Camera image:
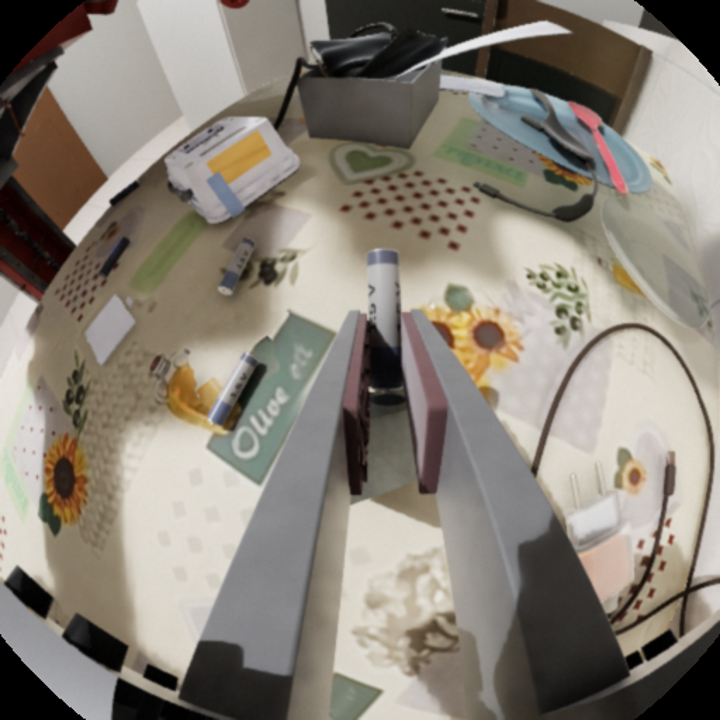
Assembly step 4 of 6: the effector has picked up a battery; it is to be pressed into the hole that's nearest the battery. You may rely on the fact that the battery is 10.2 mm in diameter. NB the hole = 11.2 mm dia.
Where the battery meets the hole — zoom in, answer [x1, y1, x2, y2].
[310, 270, 470, 430]
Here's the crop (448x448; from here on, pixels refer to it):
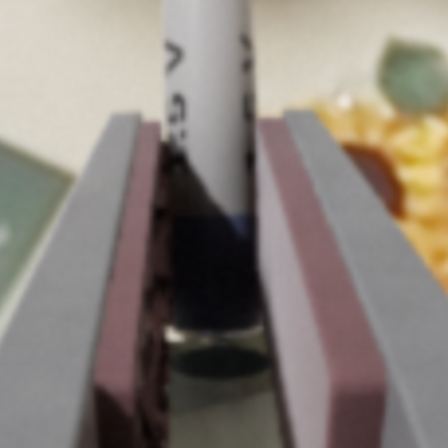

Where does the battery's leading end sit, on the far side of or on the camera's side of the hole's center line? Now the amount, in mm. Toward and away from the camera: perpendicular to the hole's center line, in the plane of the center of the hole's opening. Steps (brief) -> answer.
Leading end at (218, 342), hole at (220, 362)
Gap along the axis ≈ 1.2 mm
Pushed straight in, it lands at (218, 352)
Its miss has a component of 9.5 px away from the camera
Scale that way ≈ 2.82 px/mm
Offset = 9.5 / 2.82 = 3.4 mm
Final answer: far side, 3.4 mm

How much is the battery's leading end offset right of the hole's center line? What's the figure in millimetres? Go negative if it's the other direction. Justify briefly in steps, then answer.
Leading end at (218, 342), hole at (220, 362)
Gap along the axis ≈ 1.2 mm
Pushed straight in, it lands at (218, 352)
Its miss has a component of 2.1 px left
Scale that way ≈ 9.08 px/mm
Offset = 2.1 / 9.08 = 0.2 mm
Final answer: -0.2

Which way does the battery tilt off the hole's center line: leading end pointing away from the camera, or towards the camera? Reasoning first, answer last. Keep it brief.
If it were straight, the battery would be seen about 73° from end-on
It's seen about 81° from end-on
Its tail end leans 81 - 73 = 8° away from the camera, so its leading end points towards the camera
Final answer: towards

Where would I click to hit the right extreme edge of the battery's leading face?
(264, 340)

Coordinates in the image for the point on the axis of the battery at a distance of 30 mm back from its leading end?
(209, 72)

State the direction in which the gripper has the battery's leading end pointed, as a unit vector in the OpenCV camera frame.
[0.03, 1.00, 0.05]

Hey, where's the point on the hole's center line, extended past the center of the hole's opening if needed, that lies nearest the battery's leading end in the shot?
(220, 351)
